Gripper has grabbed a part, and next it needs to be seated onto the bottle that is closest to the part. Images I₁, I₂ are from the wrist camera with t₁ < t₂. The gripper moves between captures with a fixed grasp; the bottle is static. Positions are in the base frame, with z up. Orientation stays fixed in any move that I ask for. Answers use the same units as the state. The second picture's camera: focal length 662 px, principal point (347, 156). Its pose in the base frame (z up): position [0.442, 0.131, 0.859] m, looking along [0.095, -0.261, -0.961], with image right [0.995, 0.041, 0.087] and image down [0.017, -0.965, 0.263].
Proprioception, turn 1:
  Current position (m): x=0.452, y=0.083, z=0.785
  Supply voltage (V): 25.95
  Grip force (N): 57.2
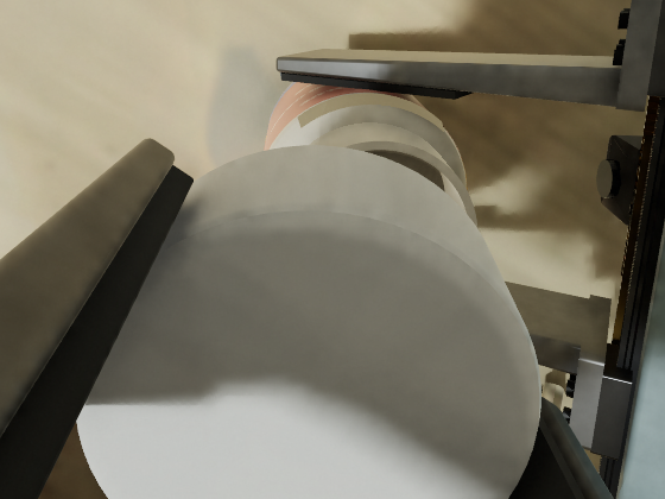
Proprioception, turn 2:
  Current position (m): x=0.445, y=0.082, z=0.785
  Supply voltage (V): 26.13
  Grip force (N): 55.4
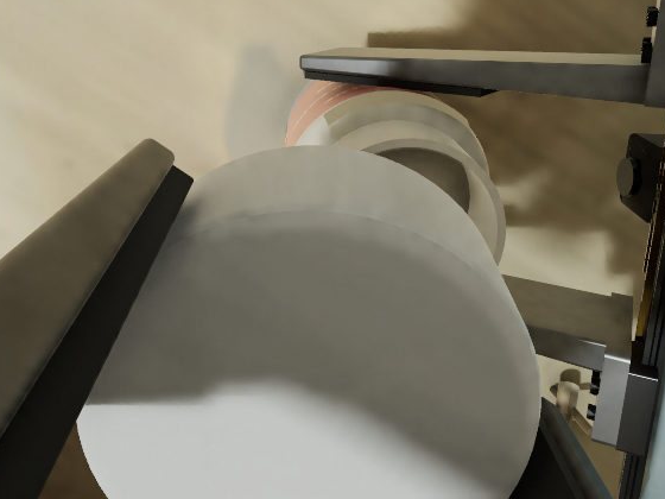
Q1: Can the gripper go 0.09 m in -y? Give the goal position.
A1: x=0.445, y=-0.008, z=0.785
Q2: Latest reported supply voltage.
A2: 26.13 V
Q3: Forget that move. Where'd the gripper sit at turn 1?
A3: x=0.452, y=0.083, z=0.785
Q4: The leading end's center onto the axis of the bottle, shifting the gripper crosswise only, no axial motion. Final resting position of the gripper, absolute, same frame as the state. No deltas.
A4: x=0.468, y=0.072, z=0.785
